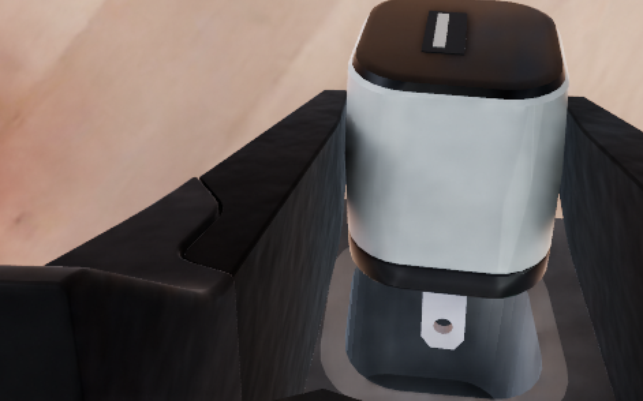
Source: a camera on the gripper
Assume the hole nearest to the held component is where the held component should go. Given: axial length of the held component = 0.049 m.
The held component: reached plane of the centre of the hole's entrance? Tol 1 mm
no
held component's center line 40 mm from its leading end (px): (456, 91)
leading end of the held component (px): (444, 311)
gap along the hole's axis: 7.1 mm
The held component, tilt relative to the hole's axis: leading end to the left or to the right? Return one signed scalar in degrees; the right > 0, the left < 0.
3
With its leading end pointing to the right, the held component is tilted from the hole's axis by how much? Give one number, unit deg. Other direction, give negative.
3
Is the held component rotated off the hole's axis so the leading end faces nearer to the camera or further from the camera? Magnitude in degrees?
further, 5 deg
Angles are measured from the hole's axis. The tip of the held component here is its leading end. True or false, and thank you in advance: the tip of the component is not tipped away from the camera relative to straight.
False
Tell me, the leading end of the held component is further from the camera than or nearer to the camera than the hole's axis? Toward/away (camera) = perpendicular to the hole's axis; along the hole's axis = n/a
nearer
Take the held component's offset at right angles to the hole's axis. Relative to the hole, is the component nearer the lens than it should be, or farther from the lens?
Nearer
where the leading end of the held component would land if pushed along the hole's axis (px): (439, 348)
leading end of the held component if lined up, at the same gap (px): (446, 280)
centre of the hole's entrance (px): (441, 315)
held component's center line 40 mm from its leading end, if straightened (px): (474, 83)
